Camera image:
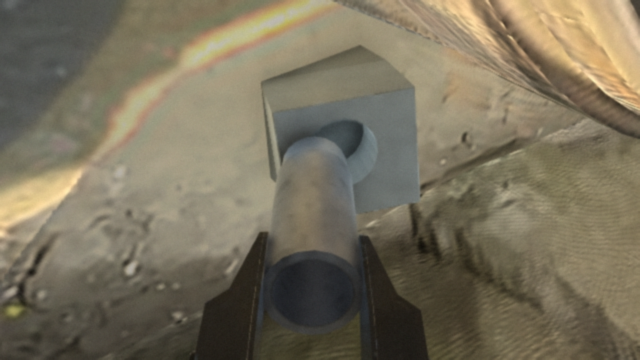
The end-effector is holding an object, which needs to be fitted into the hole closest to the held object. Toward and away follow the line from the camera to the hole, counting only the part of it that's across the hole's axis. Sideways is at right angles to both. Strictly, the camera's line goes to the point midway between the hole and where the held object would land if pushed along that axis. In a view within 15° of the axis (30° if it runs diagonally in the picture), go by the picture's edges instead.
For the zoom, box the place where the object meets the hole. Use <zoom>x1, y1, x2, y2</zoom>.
<zoom>170, 60, 470, 360</zoom>
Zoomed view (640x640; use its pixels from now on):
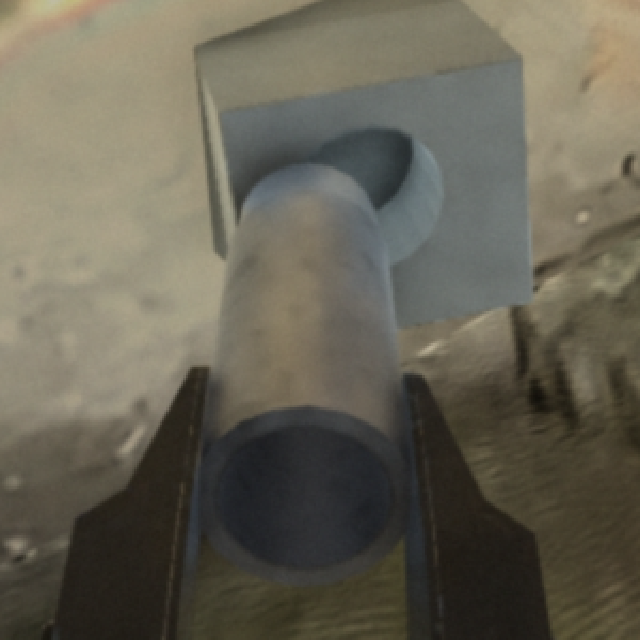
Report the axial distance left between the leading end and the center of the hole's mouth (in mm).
3.7
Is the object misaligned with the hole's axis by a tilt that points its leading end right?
Yes
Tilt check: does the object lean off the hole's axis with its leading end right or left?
Right
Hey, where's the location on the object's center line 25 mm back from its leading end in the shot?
[307, 293]
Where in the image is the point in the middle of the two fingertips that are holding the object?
[306, 379]
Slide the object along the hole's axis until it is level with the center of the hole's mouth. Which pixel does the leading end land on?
[304, 217]
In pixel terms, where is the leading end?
[308, 226]
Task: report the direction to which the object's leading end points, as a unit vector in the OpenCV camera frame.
[0.00, -0.45, 0.90]
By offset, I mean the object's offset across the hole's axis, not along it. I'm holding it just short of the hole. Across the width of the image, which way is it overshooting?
To the left.
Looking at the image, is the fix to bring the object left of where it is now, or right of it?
The fix is to bring it right.
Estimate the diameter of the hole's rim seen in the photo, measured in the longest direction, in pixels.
160
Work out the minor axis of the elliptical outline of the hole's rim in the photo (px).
141
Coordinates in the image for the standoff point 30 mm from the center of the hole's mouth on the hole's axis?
[407, 276]
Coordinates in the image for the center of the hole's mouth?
[366, 201]
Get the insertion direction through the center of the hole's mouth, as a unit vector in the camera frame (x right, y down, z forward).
[-0.19, -0.43, 0.88]
